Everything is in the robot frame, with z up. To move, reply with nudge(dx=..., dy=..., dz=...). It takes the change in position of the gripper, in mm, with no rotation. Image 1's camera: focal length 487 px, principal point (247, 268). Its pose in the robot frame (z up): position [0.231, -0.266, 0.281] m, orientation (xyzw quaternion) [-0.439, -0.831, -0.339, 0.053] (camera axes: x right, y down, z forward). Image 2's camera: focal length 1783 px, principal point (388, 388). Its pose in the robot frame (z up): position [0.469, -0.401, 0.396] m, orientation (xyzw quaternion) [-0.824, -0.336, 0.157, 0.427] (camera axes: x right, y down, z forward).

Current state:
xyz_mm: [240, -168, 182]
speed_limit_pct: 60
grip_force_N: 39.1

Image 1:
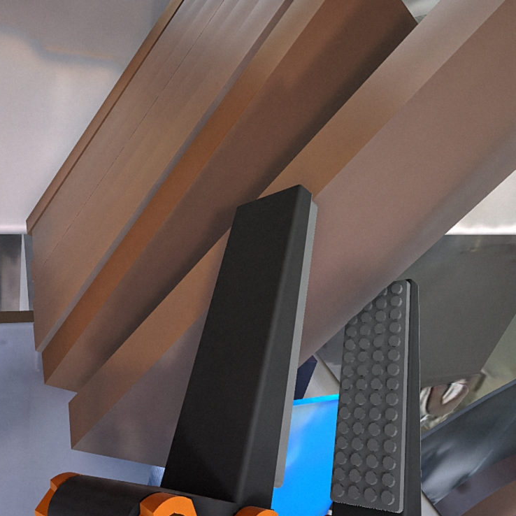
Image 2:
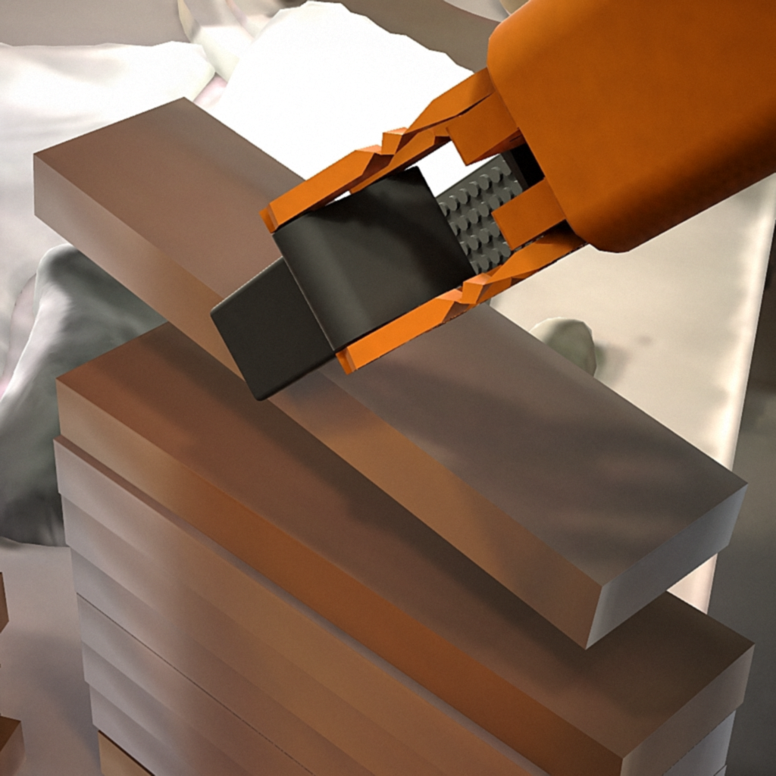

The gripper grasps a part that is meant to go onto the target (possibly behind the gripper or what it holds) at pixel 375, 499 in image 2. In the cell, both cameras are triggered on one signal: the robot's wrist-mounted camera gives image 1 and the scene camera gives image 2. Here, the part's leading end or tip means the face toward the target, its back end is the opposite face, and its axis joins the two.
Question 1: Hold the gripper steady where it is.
nudge(dx=0, dy=0, dz=0)
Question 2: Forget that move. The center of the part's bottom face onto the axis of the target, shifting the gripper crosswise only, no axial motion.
nudge(dx=10, dy=-3, dz=0)
